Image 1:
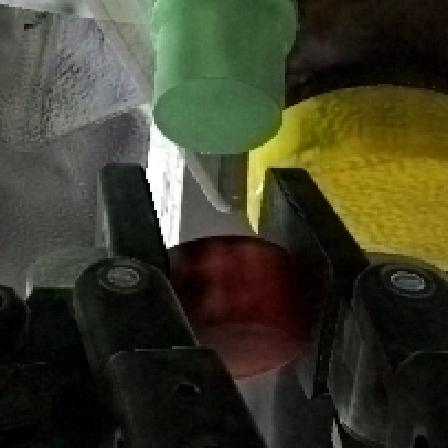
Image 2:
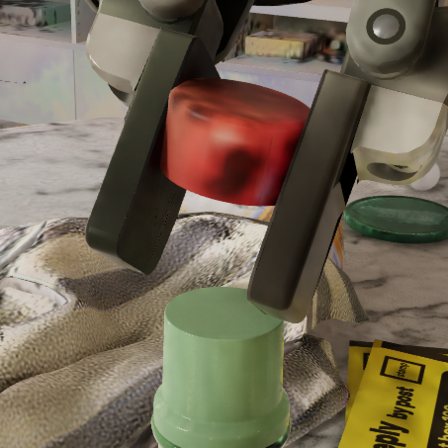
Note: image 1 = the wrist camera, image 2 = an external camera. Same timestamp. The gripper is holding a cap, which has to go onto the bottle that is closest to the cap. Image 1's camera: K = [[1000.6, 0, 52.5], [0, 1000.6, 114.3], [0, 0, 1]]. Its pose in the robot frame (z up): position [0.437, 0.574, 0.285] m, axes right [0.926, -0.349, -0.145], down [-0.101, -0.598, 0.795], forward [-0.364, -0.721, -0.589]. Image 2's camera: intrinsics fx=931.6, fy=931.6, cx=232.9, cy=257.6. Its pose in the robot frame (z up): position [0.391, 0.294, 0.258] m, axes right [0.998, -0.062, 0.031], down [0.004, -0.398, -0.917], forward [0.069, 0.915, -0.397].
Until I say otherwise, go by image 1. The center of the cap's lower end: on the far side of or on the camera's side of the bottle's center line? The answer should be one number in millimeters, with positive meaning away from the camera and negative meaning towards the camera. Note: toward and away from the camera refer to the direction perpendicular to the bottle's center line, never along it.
3.9
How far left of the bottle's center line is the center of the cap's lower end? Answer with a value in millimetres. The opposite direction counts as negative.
-1.1
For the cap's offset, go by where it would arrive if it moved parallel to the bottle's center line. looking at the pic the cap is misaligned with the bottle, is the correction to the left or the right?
to the left
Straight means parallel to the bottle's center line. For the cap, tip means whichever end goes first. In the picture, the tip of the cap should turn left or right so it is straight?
right
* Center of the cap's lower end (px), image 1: (214, 272)
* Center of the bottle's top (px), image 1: (216, 118)
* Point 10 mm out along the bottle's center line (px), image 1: (213, 168)
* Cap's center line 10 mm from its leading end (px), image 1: (223, 332)
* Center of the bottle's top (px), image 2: (224, 311)
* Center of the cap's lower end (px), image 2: (230, 176)
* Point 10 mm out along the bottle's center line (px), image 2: (226, 260)
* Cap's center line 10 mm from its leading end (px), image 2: (243, 119)
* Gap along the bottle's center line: 26.8 mm
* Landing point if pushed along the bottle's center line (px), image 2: (226, 321)
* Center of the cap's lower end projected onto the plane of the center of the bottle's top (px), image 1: (222, 132)
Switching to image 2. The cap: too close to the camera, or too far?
Too close
